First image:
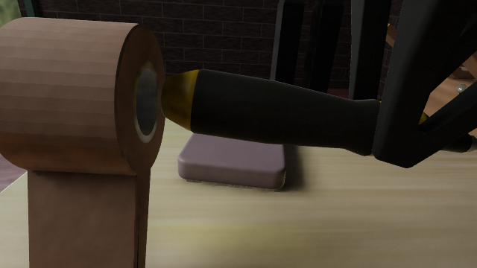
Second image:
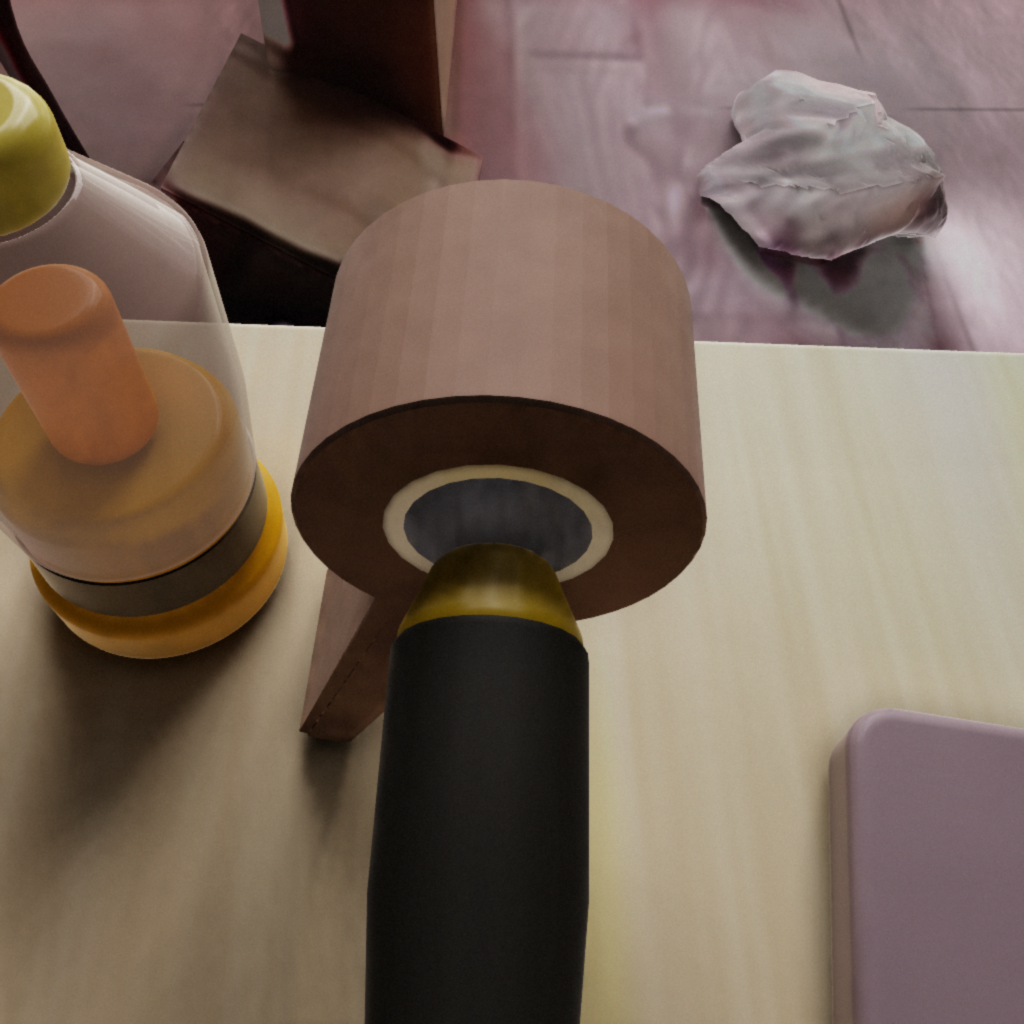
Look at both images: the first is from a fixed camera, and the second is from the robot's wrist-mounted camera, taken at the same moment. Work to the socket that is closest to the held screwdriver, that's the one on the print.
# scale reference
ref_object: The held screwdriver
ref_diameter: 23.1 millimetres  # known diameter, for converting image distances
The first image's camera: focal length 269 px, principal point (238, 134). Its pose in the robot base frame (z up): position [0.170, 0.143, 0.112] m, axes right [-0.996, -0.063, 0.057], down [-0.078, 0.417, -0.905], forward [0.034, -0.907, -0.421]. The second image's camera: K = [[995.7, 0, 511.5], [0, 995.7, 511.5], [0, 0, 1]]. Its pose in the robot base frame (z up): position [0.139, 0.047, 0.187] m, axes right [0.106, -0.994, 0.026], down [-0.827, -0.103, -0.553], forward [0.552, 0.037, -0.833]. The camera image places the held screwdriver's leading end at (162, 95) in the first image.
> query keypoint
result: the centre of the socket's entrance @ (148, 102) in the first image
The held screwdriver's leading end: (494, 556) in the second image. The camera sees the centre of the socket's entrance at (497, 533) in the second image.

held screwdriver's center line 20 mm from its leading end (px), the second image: (486, 717)
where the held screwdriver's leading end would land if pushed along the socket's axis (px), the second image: (496, 520)

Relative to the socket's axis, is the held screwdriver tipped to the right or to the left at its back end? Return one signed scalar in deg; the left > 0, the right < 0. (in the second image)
-1

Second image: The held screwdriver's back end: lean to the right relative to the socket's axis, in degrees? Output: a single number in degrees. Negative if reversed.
1

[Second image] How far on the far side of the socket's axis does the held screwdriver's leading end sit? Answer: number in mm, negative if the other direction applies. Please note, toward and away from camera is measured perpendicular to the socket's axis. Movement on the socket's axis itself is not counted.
-2.9

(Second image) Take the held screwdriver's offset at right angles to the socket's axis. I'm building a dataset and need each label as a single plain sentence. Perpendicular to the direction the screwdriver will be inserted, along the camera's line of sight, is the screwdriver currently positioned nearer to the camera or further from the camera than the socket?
It is positioned nearer to the camera.
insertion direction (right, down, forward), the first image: [-1.00, -0.05, -0.02]
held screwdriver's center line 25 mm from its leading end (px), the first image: (231, 106)
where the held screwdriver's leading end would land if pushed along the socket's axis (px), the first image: (147, 94)
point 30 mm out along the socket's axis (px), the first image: (231, 107)
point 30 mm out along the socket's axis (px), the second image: (483, 760)

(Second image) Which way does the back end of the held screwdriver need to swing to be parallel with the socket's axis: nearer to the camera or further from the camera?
nearer
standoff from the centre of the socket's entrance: 5.3 mm

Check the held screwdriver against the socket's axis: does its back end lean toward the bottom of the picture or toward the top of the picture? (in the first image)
down

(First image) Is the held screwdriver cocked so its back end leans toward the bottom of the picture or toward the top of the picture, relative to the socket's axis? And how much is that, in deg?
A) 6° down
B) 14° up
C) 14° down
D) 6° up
A
